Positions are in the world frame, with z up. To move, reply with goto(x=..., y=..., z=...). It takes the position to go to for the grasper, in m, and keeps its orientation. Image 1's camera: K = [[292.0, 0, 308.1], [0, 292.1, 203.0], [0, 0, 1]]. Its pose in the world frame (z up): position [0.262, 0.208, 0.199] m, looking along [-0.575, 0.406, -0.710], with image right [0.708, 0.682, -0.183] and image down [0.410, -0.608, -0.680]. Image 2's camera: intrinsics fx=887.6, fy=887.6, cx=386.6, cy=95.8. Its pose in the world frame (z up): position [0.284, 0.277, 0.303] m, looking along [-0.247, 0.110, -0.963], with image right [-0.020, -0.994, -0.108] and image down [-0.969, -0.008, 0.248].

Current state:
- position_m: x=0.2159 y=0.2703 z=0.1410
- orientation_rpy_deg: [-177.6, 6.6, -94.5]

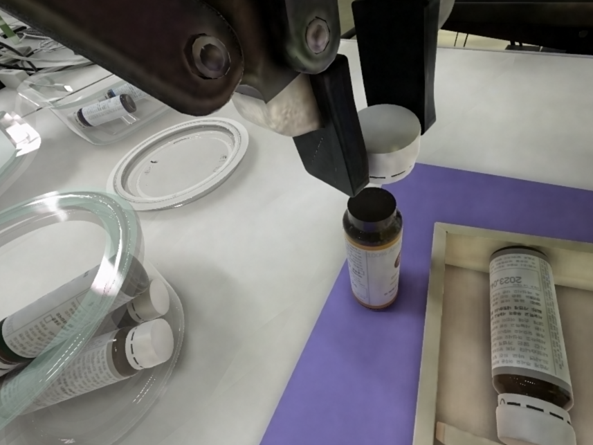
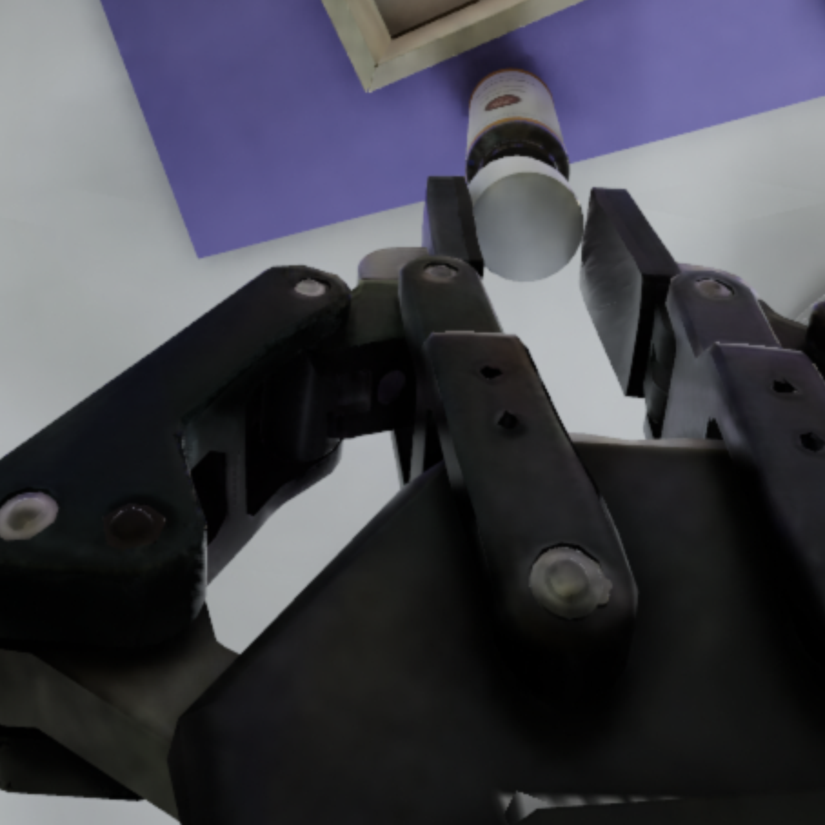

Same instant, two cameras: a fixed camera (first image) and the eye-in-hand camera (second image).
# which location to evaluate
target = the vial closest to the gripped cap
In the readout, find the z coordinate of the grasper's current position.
0.1410 m
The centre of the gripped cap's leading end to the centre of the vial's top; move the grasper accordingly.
goto(x=0.2122, y=0.2689, z=0.1192)
